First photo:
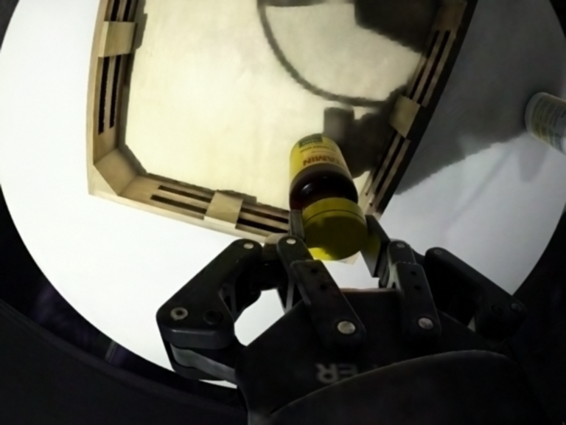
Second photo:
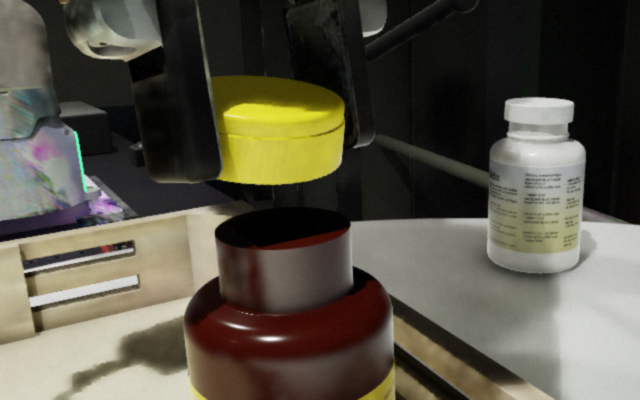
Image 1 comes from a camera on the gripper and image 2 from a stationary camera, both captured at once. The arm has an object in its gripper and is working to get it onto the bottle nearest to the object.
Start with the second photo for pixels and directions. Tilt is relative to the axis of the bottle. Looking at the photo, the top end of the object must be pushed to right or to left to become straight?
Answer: left

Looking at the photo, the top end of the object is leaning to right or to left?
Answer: right

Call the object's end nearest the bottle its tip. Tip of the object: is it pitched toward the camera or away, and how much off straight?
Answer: Away, 8°

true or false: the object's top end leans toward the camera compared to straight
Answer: true

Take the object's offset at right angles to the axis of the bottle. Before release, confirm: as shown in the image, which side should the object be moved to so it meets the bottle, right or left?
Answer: Right

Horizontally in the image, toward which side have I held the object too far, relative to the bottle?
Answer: The left.

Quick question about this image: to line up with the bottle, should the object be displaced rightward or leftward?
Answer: It should be displaced rightward.

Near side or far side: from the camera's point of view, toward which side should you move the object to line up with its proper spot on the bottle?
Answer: Near side

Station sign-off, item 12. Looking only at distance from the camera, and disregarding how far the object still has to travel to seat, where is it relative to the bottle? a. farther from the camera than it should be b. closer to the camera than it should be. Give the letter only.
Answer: a

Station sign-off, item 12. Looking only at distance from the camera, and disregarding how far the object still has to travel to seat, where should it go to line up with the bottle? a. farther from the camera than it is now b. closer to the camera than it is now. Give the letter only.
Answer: b
